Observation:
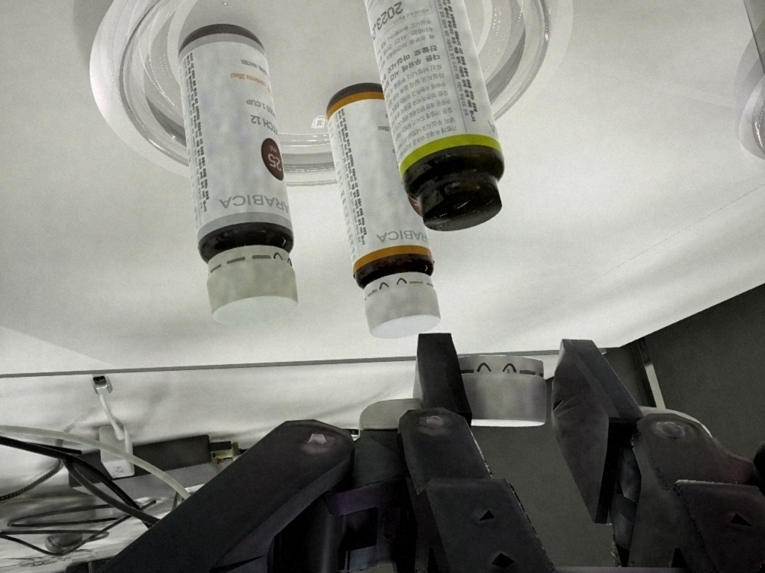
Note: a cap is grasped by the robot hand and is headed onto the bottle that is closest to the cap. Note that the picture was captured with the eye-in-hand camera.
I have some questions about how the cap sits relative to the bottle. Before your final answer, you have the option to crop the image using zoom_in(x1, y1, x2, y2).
zoom_in(310, 140, 650, 480)
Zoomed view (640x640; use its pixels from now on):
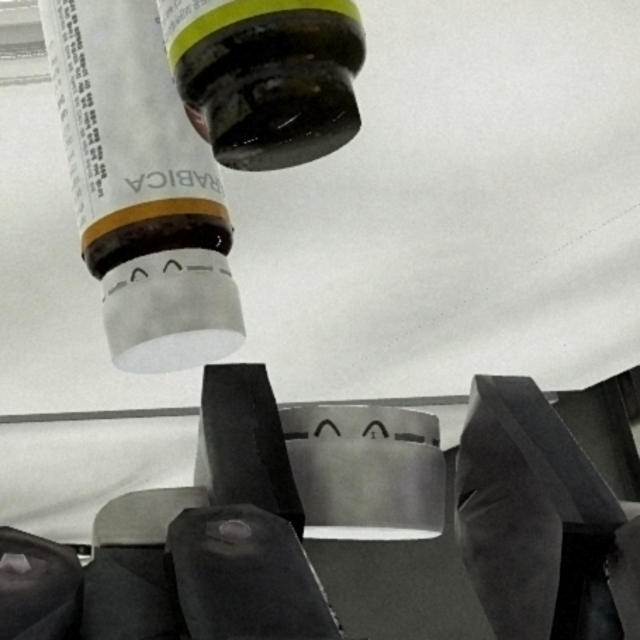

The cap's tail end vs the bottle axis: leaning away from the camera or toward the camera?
away

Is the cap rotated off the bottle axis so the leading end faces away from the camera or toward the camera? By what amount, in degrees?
toward, 4°

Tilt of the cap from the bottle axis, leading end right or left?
right

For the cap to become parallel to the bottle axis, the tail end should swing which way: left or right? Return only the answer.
right

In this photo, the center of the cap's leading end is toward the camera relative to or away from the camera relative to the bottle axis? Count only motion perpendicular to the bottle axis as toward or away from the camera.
away

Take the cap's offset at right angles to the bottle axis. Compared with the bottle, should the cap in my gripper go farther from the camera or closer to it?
It should go closer to the camera.

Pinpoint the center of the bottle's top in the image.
[287, 139]

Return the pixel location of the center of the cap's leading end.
[349, 417]

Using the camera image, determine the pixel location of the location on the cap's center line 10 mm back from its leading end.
[349, 503]

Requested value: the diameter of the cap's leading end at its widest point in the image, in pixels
178 px

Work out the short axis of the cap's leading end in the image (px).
23 px

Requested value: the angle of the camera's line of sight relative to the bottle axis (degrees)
67°

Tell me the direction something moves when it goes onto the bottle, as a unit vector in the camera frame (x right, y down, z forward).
[-0.18, -0.93, 0.33]

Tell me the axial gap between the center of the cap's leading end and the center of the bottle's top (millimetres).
34 mm

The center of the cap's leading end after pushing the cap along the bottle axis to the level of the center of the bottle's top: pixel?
[289, 158]
